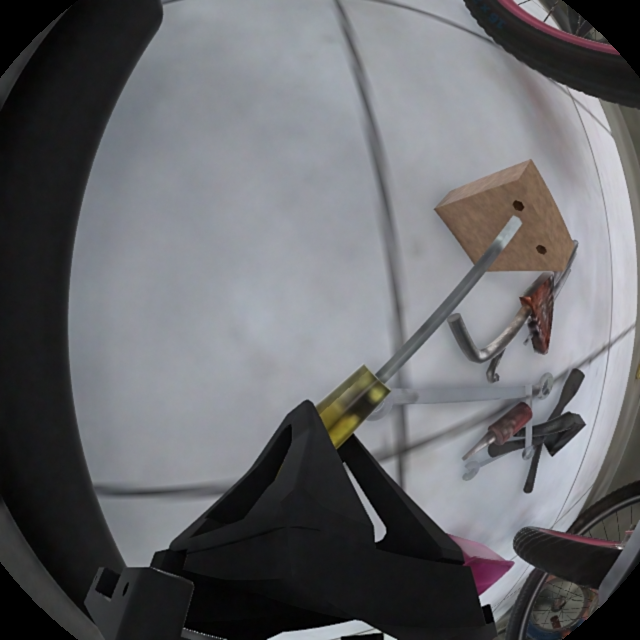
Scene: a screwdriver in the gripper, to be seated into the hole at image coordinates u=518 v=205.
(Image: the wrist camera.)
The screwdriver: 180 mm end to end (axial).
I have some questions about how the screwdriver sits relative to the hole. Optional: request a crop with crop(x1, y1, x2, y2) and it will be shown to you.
crop(460, 160, 580, 280)
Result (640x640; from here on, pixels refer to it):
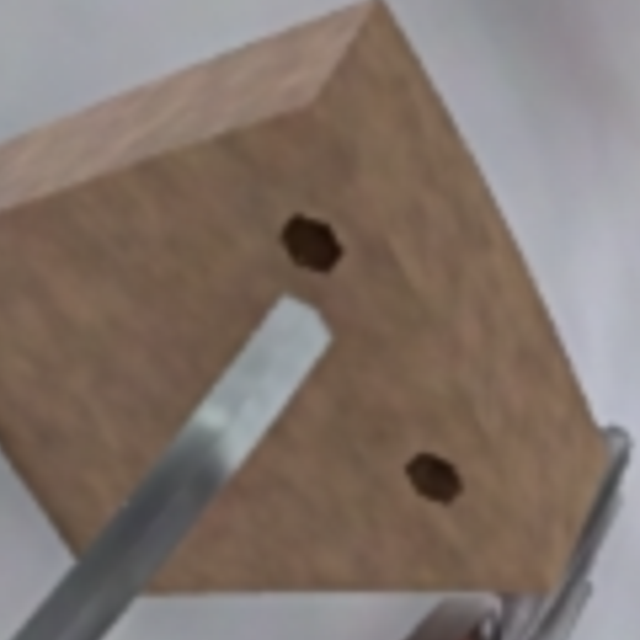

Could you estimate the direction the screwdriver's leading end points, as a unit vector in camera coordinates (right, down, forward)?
[0.69, -0.72, -0.07]

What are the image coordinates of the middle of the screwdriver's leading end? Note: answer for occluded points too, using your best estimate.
(302, 323)

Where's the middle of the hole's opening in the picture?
(311, 244)

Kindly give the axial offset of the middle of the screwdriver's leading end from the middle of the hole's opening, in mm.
25

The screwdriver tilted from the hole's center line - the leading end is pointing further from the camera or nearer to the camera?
nearer

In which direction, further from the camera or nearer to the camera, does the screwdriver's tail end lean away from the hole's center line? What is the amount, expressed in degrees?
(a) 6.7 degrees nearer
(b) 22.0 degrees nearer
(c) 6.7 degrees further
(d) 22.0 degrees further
c

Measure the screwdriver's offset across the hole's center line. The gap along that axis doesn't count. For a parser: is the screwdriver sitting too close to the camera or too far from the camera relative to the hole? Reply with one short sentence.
It is too close to the camera.

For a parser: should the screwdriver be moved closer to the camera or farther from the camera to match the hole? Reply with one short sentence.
It should be moved farther from the camera.

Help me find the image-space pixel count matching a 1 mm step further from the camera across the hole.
6.6

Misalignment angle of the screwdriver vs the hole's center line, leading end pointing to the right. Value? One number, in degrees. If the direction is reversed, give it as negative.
2.8

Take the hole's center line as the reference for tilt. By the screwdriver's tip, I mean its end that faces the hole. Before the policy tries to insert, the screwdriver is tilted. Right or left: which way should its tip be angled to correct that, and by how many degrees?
Left, 2.8 degrees

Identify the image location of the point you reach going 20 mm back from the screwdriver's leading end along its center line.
(196, 469)

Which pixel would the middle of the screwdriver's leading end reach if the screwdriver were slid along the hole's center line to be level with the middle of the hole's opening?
(386, 180)
